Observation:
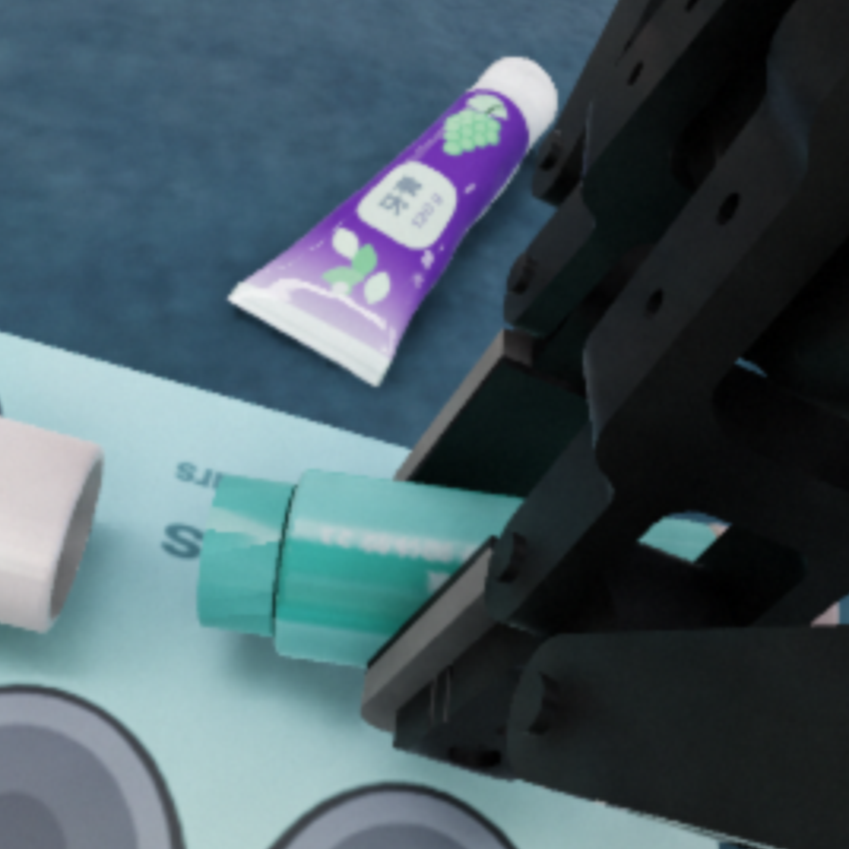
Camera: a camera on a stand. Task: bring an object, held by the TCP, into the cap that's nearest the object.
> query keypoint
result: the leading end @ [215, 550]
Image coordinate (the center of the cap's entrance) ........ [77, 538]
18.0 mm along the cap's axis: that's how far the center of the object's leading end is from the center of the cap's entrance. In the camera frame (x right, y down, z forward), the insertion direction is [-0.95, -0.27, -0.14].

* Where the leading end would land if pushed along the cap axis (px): [84, 515]

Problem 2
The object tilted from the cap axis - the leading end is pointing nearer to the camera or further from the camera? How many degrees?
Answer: Further, 9.8°

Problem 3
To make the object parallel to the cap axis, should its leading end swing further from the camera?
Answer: No

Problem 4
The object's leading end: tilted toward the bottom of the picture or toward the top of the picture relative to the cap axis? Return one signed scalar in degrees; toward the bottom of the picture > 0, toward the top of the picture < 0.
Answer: +6.8

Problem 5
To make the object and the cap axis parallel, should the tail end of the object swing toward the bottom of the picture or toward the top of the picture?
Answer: Down
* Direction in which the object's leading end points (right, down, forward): [-0.99, -0.14, 0.02]
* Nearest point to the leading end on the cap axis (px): [208, 573]
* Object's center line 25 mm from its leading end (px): [397, 575]

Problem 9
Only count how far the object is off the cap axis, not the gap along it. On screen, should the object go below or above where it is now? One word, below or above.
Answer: below
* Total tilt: 11.9°
